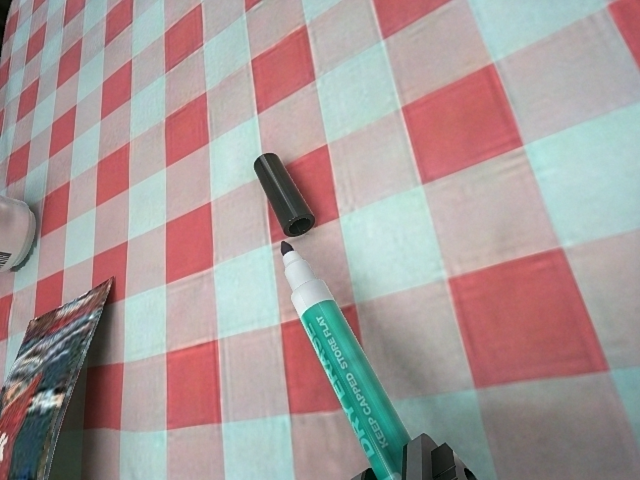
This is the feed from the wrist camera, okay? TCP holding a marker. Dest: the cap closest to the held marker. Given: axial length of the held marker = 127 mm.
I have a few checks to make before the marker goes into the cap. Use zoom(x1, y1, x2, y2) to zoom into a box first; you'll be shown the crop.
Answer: zoom(190, 160, 320, 290)
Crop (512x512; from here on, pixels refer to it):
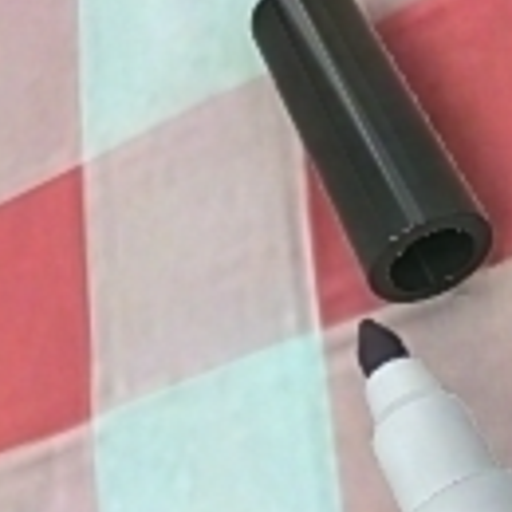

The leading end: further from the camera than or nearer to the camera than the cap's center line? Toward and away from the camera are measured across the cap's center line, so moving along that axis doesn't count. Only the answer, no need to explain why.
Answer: nearer

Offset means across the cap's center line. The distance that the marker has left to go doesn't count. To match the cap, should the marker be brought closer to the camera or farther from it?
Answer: Farther

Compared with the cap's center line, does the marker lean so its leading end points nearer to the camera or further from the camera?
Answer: further

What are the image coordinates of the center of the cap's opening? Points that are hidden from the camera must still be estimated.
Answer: (432, 260)

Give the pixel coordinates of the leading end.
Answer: (364, 321)

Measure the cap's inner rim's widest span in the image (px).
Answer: 92 px

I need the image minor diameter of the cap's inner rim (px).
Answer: 49 px

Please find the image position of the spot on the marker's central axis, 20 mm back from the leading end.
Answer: (439, 465)

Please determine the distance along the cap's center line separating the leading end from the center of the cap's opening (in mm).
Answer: 12 mm

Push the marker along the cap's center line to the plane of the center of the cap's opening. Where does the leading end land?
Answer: (325, 241)
